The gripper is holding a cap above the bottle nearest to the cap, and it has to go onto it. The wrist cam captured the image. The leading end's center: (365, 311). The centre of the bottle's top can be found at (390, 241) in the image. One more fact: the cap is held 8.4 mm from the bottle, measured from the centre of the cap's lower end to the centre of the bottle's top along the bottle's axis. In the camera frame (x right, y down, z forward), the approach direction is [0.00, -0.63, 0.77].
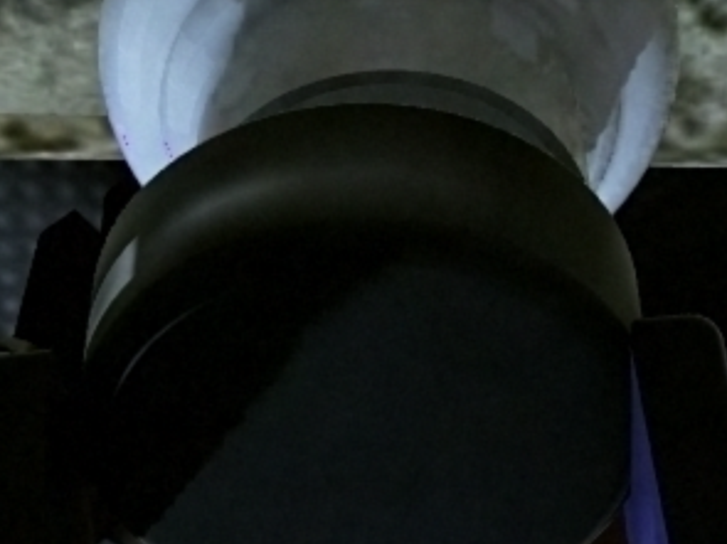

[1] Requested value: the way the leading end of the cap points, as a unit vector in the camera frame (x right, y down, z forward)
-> [-0.01, -0.69, 0.73]
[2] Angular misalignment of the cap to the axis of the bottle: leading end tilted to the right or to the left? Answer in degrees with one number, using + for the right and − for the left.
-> -1
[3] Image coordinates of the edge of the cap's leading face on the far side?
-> (366, 490)
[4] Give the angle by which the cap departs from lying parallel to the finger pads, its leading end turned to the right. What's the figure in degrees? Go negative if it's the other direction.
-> 1
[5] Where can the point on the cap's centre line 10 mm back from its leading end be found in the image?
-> (366, 410)
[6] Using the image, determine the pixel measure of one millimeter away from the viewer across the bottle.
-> 10.2
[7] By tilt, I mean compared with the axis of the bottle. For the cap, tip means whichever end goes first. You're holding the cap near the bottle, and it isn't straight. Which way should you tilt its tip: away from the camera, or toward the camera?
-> away
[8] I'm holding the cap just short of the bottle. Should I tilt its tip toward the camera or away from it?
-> Away from the camera.
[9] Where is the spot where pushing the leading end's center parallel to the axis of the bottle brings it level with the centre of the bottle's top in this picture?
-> (365, 242)
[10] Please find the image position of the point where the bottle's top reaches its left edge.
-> (185, 241)
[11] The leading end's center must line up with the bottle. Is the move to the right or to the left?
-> Right
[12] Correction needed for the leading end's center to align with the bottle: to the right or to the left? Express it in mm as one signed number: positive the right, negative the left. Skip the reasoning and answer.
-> 1.9
